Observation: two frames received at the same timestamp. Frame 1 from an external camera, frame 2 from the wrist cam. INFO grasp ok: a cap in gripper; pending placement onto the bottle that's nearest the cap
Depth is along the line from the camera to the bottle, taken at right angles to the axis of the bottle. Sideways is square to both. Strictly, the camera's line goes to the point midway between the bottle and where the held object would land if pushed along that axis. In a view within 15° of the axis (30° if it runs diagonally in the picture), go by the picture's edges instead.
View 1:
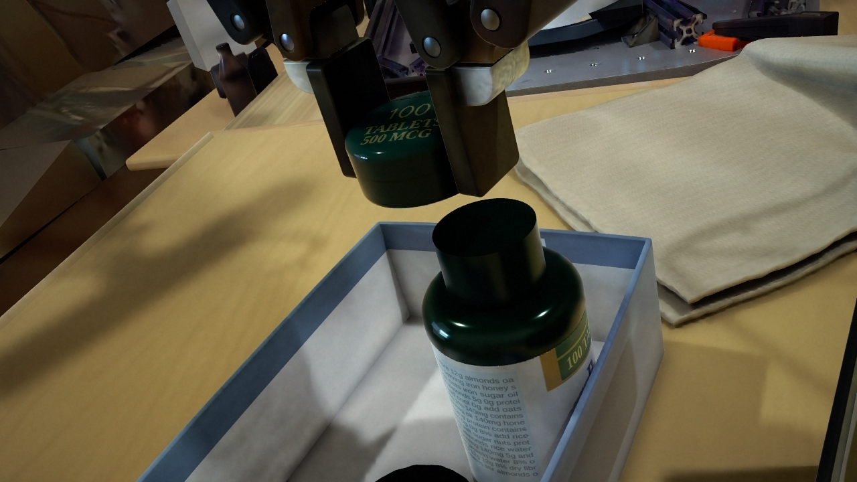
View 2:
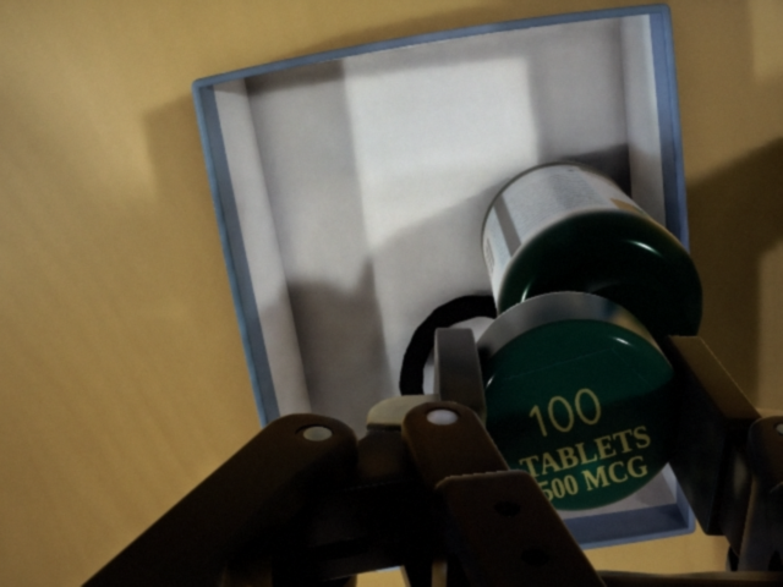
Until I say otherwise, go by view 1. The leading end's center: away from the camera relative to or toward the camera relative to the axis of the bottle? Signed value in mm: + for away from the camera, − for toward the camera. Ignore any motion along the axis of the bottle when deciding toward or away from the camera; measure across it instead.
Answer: 10.2
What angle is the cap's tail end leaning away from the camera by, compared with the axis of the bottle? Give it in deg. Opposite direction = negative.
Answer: -1
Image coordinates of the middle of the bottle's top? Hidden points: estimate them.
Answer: [483, 225]
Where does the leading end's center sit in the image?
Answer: [427, 172]
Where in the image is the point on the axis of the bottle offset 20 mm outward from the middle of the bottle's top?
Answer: [468, 166]
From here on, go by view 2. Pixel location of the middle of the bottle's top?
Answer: [622, 350]
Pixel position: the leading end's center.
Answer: [562, 381]
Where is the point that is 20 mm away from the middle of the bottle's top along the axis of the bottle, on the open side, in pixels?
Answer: [644, 388]
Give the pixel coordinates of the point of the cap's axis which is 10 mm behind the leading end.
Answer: [569, 404]
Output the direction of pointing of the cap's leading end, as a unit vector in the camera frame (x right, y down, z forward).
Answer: [0.05, -0.34, 0.94]
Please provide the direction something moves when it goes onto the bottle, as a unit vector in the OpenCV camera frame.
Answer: [0.04, -0.31, 0.95]
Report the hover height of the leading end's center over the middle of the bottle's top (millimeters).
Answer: 16.4 mm
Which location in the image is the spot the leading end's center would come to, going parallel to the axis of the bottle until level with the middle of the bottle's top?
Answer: [551, 351]
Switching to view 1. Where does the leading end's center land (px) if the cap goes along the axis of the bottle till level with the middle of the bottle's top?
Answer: [440, 219]
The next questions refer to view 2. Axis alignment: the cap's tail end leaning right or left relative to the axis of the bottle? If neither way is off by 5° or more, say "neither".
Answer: neither
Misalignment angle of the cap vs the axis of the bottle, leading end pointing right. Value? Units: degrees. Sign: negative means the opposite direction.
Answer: 1
